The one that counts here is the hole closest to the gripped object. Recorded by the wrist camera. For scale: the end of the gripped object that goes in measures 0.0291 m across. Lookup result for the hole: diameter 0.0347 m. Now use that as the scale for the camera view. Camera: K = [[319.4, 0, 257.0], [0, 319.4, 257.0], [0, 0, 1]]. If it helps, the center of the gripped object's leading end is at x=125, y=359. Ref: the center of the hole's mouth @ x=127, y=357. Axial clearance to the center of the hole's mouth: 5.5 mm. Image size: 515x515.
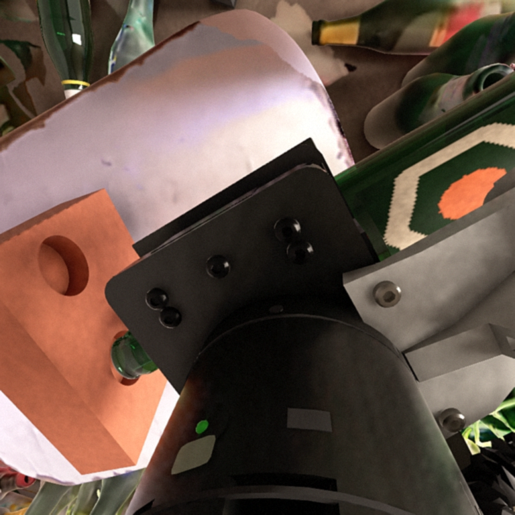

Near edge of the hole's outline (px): x=109, y=361
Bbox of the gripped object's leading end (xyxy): [109, 339, 140, 380]
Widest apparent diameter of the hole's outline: 56 px
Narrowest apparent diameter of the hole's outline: 34 px
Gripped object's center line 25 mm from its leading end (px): x=159, y=340
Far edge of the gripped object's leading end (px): x=138, y=355
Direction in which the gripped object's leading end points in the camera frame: [-0.86, 0.48, 0.14]
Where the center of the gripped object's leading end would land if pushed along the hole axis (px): x=117, y=361

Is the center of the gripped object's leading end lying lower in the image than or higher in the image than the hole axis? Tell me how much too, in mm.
1 mm lower

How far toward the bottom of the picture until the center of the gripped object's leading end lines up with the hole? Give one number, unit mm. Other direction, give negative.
-1

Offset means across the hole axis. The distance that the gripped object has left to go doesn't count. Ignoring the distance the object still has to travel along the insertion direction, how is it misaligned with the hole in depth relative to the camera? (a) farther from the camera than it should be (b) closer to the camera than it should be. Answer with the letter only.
b

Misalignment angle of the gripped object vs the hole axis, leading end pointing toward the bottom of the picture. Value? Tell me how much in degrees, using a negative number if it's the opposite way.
13

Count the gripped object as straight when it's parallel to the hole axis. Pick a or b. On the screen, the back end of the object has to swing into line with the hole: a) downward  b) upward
a
